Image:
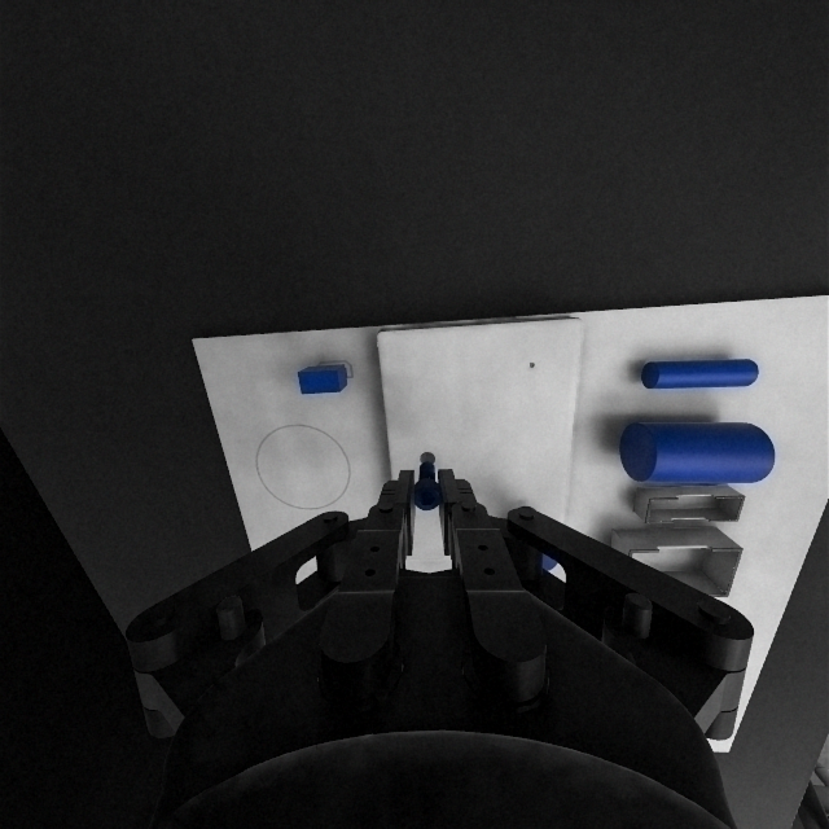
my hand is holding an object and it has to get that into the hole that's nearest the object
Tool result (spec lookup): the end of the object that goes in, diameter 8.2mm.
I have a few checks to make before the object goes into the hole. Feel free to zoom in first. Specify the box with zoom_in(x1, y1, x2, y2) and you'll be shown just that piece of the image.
zoom_in(350, 410, 480, 540)
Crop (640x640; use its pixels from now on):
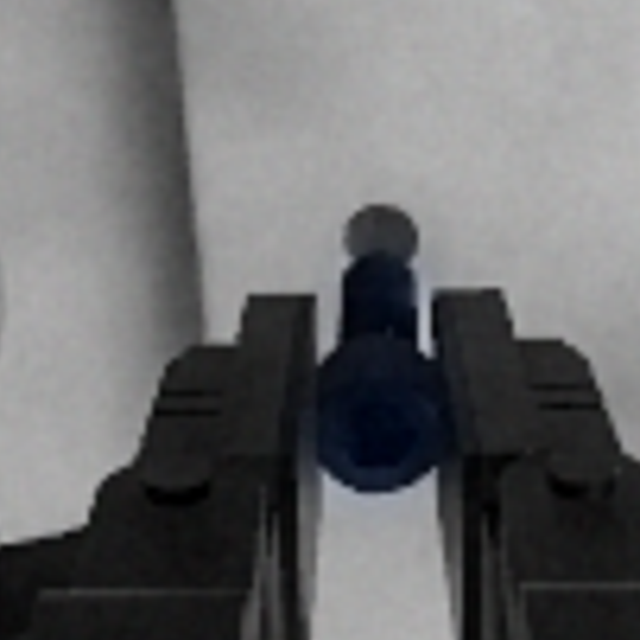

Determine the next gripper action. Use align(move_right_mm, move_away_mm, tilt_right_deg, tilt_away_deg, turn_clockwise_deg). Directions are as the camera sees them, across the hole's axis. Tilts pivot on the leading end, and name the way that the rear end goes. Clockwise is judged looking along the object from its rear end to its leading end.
align(0.0, 4.3, 0, -2, 0)
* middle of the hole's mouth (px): (380, 239)
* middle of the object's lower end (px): (379, 283)
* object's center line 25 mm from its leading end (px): (376, 419)
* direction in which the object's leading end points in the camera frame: [0.05, -0.36, 0.93]
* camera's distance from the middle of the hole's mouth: 19.8 cm
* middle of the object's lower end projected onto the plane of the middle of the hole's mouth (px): (381, 206)
